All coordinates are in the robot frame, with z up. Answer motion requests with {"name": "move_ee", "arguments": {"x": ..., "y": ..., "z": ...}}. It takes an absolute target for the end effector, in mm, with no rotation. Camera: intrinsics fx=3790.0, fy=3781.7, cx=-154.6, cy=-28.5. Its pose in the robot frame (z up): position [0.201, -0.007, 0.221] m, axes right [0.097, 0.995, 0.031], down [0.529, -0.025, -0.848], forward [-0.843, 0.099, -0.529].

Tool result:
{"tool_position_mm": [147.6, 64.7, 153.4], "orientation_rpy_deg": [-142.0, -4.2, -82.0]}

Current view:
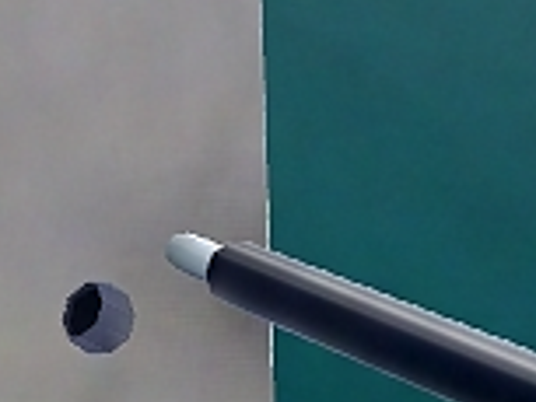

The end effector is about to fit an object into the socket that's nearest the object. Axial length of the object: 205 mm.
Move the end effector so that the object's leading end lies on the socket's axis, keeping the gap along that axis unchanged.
{"name": "move_ee", "arguments": {"x": 150.0, "y": 59.5, "z": 149.7}}
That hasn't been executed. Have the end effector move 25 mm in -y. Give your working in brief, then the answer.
Now at [147.6, 64.7, 153.4]
Move by [0.0, -25.0, 0.0]
x: 147.6 + 0.0 = 147.6
y: 64.7 - 25.0 = 39.7
z: 153.4 + 0.0 = 153.4
Answer: {"name": "move_ee", "arguments": {"x": 147.6, "y": 39.7, "z": 153.4}}
